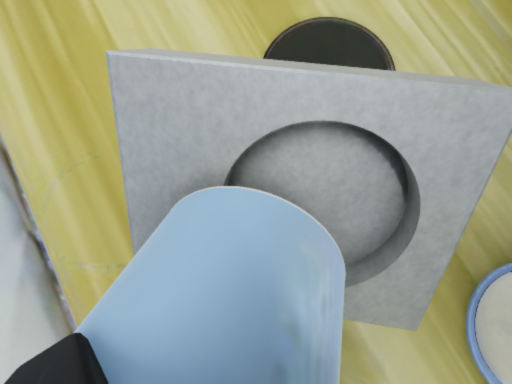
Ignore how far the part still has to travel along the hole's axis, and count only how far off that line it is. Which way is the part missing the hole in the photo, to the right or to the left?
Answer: It's missing it to the left.
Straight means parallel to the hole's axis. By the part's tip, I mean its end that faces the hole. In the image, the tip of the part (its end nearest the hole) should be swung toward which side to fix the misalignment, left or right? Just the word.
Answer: left
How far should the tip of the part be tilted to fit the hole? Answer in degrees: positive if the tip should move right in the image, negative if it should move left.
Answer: -8°
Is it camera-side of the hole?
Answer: No.
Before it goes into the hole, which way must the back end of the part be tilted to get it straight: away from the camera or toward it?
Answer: The back end must be tilted 9° toward the camera.
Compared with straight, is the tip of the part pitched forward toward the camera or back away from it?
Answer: The tip is pitched forward toward the camera.
